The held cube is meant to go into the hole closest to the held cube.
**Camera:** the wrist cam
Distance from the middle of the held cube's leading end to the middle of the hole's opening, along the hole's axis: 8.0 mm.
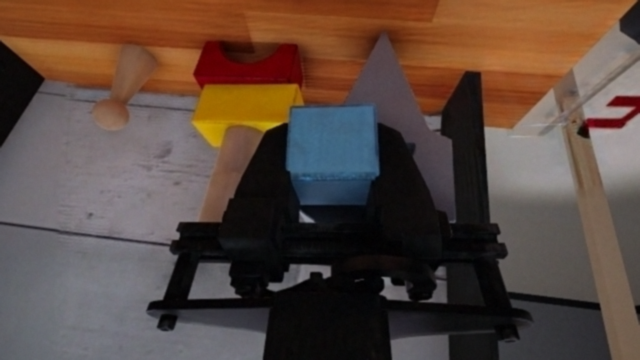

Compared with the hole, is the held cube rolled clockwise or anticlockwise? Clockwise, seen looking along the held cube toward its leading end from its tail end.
Anticlockwise

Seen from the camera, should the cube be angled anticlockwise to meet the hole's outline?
No
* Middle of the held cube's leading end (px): [334, 173]

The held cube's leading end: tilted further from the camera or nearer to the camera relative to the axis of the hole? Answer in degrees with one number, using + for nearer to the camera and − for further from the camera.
-4

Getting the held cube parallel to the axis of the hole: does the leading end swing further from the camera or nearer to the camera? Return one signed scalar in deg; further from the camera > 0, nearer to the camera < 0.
-4
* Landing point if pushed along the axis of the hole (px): [336, 181]
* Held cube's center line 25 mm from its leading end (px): [332, 145]
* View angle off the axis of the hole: 26°

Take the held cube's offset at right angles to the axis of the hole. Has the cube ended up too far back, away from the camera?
No
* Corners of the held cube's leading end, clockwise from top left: [300, 143], [369, 142], [372, 205], [297, 205]
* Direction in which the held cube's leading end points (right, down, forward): [0.08, 0.37, 0.93]
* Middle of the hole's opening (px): [374, 173]

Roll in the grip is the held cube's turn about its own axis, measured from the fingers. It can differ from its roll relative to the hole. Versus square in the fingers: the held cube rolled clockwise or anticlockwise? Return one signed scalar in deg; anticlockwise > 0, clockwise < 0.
0

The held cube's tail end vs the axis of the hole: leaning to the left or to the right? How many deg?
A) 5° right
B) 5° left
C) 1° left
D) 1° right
A

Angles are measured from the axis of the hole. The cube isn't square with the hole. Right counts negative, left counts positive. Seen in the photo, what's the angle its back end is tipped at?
-5°
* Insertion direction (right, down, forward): [0.16, 0.43, 0.89]
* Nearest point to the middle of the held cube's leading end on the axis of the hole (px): [374, 165]
